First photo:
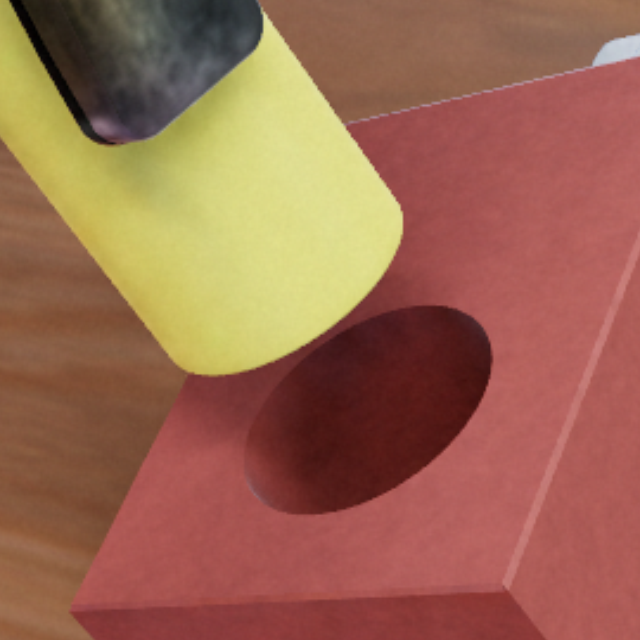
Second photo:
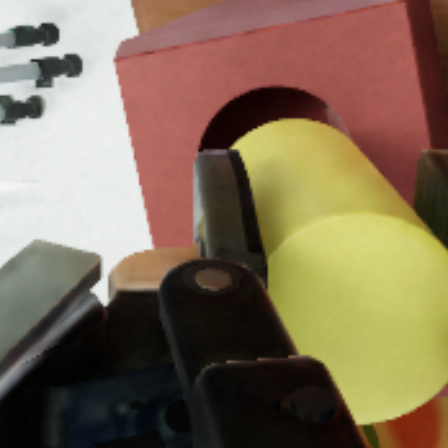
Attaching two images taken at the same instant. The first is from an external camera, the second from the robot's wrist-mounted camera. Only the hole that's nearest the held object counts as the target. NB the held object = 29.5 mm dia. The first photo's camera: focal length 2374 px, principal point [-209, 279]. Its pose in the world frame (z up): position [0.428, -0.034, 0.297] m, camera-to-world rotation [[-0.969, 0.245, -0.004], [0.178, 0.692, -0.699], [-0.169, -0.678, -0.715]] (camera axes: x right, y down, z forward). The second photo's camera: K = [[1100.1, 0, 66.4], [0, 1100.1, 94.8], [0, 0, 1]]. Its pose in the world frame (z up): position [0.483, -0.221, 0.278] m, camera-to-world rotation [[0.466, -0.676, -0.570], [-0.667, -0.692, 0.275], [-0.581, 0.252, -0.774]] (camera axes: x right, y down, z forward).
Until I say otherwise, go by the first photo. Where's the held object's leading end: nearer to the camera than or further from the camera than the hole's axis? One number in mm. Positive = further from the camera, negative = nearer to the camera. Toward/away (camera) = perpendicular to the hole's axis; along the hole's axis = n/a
2.7
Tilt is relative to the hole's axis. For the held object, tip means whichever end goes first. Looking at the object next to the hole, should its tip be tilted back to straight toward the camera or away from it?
Its tip should be tilted back away from the camera.
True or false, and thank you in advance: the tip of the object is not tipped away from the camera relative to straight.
True
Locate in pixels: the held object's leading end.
[283, 281]
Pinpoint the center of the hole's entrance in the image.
[364, 407]
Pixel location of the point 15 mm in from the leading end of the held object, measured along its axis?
[209, 180]
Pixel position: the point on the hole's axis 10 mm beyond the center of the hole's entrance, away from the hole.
[316, 347]
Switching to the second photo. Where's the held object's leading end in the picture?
[292, 196]
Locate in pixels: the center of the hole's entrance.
[275, 163]
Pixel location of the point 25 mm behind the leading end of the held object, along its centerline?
[315, 239]
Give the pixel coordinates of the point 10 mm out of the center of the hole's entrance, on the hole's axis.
[280, 173]
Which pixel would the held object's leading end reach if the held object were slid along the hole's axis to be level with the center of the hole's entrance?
[282, 176]
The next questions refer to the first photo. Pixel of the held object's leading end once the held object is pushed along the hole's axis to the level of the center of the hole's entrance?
[366, 388]
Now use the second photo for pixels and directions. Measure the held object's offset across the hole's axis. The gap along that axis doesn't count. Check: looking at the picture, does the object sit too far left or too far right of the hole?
Too far right
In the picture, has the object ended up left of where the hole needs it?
No
